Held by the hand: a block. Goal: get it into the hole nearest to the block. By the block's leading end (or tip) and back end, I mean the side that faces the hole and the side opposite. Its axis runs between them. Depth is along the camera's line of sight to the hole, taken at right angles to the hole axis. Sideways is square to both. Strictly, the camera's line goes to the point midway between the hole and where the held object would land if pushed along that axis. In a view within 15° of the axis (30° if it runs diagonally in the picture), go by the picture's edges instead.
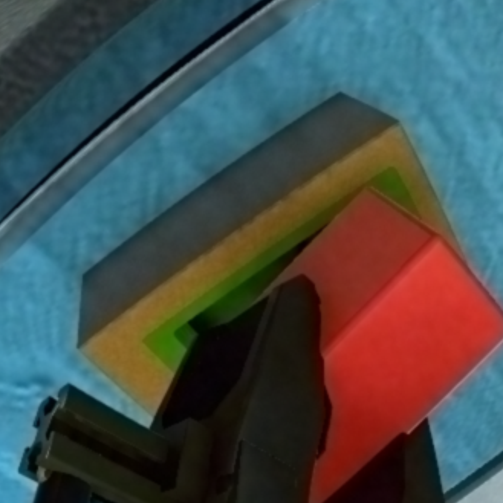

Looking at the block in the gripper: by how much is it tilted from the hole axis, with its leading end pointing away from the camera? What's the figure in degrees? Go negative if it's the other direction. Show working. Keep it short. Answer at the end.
If it were straight, the block would be seen about 37° from end-on
It's seen about 35° from end-on
Its back end leans 37 - 35 = 2° towards the camera, so its leading end points away from the camera
Answer: 2
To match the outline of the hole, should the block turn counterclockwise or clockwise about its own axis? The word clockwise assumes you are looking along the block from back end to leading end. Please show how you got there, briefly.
Across its leading end, its midline runs from (222, 416) to (408, 226)
Matched to the hole, that would run from (204, 402) to (421, 246)
So it's rolled about 12° counterclockwise
Answer: clockwise
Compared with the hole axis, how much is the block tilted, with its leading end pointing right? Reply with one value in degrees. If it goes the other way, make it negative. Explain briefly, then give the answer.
Leading end at (312, 324)
20 mm back along its center line: (345, 373)
If it were straight, that would be at (343, 378)
The difference has a component of 4.0 px right
At about 5.18 px/mm, that's 4.0 / 5.18 = 0.8 mm
Its back end leans asin(0.8 / 20) = 2° that way, so its leading end points left
Answer: -2
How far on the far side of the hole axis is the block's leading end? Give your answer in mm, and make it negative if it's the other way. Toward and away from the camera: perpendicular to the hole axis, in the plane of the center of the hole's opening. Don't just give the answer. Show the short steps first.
Leading end at (312, 324), hole at (302, 303)
Gap along the axis ≈ 19.3 mm
Pushed straight in, it lands at (289, 284)
Its miss has a component of 23.9 px towards the camera
Scale that way ≈ 3.33 px/mm
Offset = 23.9 / 3.33 = 7.2 mm
Answer: -7.2
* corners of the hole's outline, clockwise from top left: (171, 333), (375, 191), (422, 278), (239, 403)
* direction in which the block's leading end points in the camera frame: [-0.32, -0.50, 0.81]
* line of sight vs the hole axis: 34°
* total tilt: 3°
